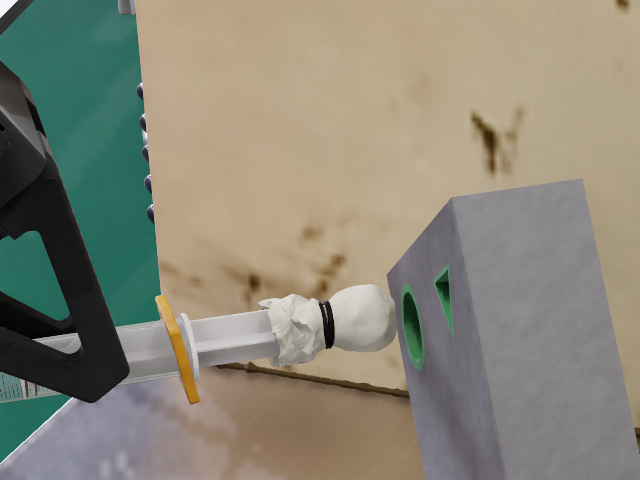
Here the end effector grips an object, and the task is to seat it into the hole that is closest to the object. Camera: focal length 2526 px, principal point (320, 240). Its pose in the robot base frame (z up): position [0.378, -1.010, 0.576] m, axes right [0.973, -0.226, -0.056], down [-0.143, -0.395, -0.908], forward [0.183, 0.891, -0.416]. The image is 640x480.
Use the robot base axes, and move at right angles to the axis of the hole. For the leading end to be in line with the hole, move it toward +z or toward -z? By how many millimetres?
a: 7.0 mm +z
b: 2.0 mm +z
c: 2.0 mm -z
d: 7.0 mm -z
c
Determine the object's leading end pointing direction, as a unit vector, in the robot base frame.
[1.00, 0.00, 0.00]
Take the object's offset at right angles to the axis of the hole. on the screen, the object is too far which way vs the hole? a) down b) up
b
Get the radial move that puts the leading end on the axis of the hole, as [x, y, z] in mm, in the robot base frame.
[0.0, -5.2, -2.0]
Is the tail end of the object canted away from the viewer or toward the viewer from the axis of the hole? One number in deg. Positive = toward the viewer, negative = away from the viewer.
0
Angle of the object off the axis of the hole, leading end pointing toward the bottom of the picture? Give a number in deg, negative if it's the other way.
0
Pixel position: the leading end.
(394, 315)
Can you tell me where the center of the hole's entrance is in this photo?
(412, 327)
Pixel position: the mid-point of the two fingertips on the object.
(106, 372)
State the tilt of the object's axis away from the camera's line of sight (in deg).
78 degrees
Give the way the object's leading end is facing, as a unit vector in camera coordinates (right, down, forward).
[0.97, -0.14, 0.18]
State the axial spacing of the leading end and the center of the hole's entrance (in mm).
3.7 mm
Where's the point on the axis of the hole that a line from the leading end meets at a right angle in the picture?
(399, 329)
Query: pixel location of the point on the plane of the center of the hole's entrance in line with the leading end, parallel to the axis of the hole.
(407, 313)
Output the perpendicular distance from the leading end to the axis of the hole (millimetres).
5.6 mm
